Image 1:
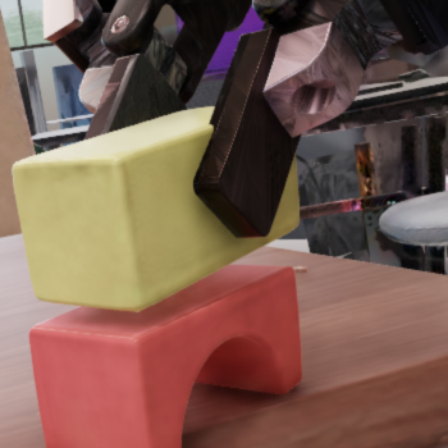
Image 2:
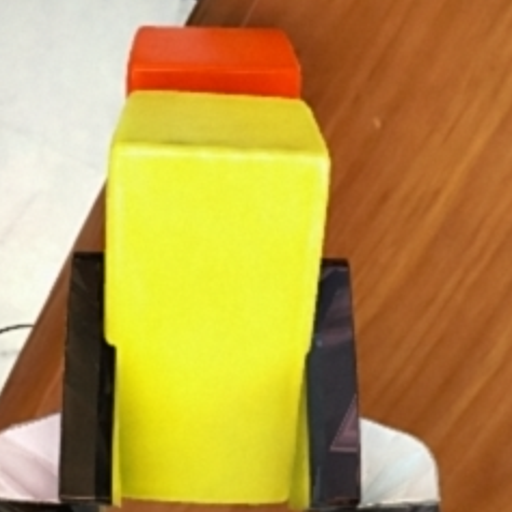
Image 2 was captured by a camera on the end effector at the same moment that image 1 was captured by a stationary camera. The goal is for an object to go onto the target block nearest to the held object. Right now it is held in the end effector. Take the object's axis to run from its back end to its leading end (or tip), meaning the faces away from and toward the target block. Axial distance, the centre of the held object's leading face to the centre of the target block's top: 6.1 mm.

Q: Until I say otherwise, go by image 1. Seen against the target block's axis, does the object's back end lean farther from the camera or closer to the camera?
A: Closer

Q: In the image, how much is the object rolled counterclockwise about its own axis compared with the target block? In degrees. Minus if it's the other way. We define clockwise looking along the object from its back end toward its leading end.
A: -2

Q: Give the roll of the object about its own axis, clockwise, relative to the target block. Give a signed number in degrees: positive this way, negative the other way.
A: +2

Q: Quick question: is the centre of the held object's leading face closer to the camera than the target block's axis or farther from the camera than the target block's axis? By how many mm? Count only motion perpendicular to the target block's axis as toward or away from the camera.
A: Farther, 2.4 mm

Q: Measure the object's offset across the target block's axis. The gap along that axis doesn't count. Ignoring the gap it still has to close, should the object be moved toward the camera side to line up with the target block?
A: Yes
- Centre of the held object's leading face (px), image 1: (173, 263)
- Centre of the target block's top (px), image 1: (168, 293)
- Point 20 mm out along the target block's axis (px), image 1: (158, 202)
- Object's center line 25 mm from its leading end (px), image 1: (158, 149)
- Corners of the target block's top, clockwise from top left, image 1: (24, 327), (189, 261), (297, 263), (138, 339)
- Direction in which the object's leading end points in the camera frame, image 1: [0.18, 0.93, 0.31]
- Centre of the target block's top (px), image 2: (208, 228)
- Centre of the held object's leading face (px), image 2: (208, 260)
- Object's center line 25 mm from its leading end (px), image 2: (209, 334)
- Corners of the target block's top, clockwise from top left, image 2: (123, 64), (303, 68), (281, 363), (127, 362)
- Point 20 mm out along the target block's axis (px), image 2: (211, 287)
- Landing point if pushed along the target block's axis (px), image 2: (207, 243)
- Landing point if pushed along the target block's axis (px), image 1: (176, 290)
